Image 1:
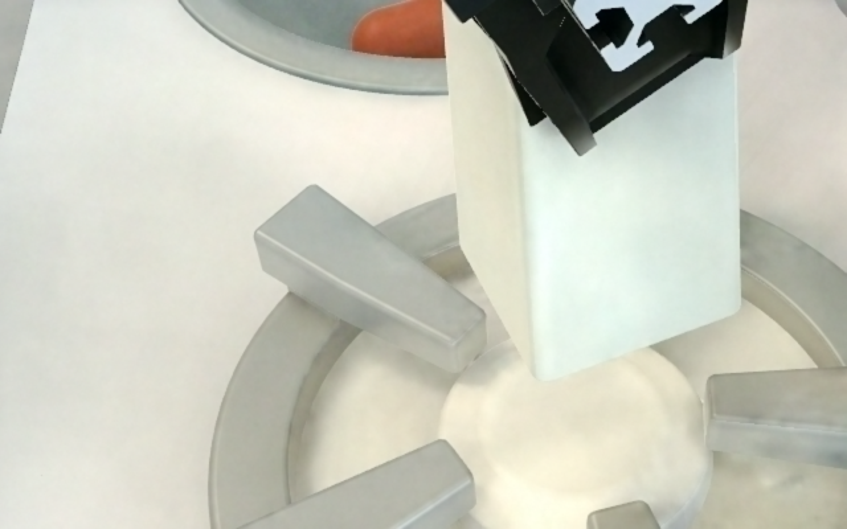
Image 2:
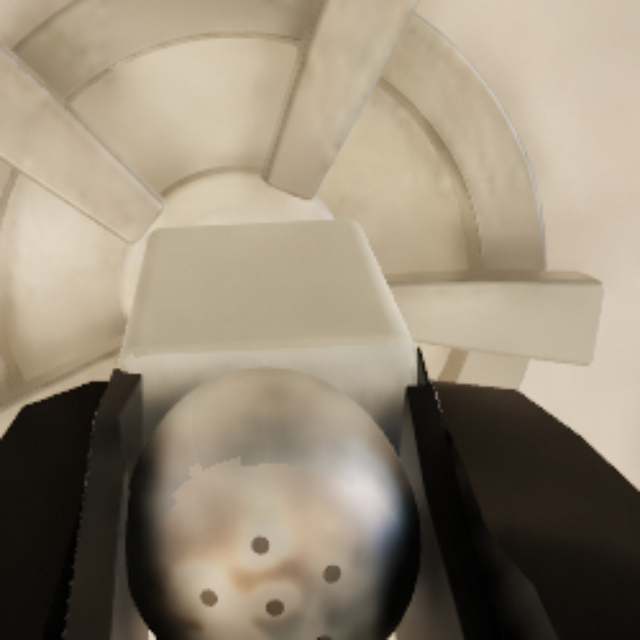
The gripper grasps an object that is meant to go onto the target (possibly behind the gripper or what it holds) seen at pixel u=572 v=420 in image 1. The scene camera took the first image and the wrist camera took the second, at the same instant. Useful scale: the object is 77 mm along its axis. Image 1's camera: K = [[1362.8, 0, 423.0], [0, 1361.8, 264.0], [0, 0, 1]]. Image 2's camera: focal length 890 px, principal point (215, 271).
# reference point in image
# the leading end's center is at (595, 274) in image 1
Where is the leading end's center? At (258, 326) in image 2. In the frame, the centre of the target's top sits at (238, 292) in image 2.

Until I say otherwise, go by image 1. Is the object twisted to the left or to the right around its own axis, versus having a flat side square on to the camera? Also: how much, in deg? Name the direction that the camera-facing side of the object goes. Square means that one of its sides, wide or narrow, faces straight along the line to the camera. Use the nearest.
right, 23 degrees

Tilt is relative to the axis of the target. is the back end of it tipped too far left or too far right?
left

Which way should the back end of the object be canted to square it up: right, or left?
It should be canted right.

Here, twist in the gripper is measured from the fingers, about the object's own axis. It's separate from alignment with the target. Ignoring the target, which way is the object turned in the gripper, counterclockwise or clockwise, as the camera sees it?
It's turned counterclockwise in the gripper.

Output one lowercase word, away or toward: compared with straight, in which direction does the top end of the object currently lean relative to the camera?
away

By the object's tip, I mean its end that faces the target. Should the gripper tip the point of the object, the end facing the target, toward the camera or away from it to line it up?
Away from it
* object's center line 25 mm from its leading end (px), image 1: (589, 153)
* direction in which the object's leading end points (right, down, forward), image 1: [0.12, 0.69, 0.71]
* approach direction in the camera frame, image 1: [0.08, 0.65, 0.75]
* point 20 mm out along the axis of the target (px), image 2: (246, 317)
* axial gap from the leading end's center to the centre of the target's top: 38.6 mm
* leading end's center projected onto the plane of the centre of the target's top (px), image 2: (240, 276)
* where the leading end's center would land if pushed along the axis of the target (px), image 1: (591, 417)
